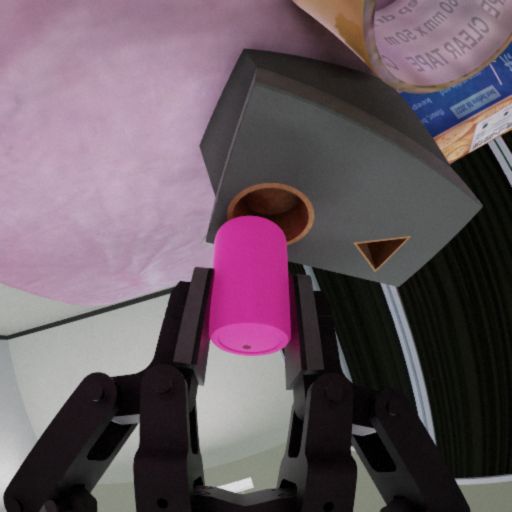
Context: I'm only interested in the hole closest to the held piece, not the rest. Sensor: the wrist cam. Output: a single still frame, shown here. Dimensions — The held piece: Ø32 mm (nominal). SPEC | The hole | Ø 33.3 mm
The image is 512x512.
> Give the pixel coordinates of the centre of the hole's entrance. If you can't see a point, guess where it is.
[270, 218]
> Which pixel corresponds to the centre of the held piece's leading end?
[250, 244]
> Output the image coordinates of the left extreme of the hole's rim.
[232, 218]
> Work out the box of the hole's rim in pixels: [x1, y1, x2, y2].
[232, 188, 308, 244]
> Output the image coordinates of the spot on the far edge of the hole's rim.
[269, 244]
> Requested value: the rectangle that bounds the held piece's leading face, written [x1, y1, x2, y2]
[214, 215, 286, 267]
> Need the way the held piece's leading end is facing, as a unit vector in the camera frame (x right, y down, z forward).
[0.01, -0.71, 0.70]
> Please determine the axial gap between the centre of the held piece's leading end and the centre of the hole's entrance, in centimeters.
0.60 cm
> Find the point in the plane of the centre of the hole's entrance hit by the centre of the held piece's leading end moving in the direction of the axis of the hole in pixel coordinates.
[251, 234]
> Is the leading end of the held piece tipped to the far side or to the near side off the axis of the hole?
Far side
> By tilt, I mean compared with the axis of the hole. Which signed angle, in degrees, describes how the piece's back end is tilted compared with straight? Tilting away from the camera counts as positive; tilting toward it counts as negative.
-5°
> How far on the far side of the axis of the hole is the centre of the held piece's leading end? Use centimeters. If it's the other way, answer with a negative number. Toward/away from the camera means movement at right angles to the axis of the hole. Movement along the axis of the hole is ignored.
0.99
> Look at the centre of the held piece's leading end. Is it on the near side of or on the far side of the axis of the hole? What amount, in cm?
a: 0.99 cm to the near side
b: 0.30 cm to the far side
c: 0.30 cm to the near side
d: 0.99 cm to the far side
d
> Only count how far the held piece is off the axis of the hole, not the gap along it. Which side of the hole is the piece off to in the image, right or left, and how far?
Left, 8.7 mm
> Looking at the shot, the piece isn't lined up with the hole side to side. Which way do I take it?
Right
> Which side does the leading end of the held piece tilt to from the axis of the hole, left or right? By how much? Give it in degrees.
Left, 1 degree
